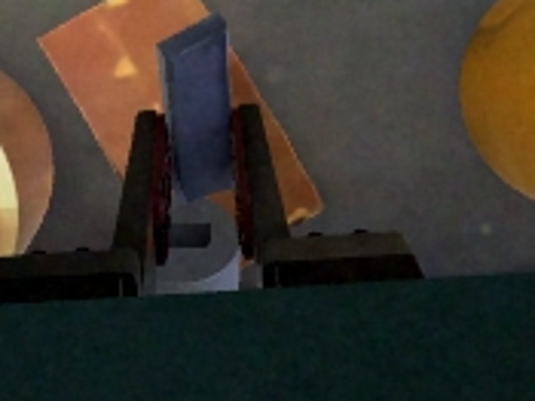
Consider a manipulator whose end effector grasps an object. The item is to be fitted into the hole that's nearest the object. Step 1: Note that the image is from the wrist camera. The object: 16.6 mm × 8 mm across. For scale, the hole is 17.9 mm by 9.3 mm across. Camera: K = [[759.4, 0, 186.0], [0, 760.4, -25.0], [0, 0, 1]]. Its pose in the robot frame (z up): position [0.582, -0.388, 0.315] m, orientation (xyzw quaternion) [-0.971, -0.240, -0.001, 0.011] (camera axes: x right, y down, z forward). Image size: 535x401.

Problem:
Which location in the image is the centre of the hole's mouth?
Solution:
[180, 235]
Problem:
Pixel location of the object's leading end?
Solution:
[205, 190]
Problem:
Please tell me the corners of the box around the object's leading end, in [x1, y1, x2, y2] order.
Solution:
[172, 172, 239, 209]
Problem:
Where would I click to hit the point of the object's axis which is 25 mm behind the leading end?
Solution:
[199, 116]
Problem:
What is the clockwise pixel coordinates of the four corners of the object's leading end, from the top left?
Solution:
[172, 189], [228, 172], [239, 191], [181, 209]
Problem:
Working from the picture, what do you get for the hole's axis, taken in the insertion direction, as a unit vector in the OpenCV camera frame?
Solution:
[0.00, 0.90, 0.44]
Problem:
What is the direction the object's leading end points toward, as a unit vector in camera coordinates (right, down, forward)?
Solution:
[0.08, 0.89, 0.45]
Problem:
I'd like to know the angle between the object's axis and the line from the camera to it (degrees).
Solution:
48
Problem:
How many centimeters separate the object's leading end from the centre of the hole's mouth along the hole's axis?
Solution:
2.14 cm
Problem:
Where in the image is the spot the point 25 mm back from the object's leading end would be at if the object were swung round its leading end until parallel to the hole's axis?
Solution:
[206, 116]
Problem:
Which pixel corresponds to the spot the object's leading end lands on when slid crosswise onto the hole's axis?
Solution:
[180, 178]
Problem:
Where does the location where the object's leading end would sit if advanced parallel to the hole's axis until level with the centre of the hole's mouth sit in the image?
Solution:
[204, 248]
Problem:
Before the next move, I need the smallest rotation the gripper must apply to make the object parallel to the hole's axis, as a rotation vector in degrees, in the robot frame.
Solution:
[-1, 2, -4]
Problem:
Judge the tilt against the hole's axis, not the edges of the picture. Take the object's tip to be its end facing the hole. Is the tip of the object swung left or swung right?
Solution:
It's swung right.
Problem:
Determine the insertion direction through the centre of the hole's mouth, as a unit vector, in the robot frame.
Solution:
[0.41, -0.78, -0.46]
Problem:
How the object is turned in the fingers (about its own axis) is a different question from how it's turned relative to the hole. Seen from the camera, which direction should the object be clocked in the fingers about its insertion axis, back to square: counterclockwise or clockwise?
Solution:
clockwise
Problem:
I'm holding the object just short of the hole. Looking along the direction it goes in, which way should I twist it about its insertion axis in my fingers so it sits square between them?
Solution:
Clockwise
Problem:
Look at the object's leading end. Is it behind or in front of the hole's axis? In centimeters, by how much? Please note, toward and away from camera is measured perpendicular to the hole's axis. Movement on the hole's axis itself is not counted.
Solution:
0.47 cm in front
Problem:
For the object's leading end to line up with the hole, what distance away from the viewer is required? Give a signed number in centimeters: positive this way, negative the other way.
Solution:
0.47
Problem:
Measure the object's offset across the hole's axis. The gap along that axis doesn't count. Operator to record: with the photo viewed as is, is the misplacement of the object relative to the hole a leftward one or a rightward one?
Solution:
Rightward
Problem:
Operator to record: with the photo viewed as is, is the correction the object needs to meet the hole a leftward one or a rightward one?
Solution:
Leftward
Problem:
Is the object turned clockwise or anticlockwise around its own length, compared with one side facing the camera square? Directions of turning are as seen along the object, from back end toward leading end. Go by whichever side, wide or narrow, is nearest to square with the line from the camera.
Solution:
Anticlockwise
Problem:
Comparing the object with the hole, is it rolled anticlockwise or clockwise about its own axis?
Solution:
Anticlockwise
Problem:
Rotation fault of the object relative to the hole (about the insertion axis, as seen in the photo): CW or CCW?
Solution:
CCW
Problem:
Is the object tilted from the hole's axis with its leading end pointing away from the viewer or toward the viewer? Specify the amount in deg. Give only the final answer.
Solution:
0°
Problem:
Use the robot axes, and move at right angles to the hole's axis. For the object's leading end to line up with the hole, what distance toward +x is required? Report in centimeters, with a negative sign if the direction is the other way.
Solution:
-0.72
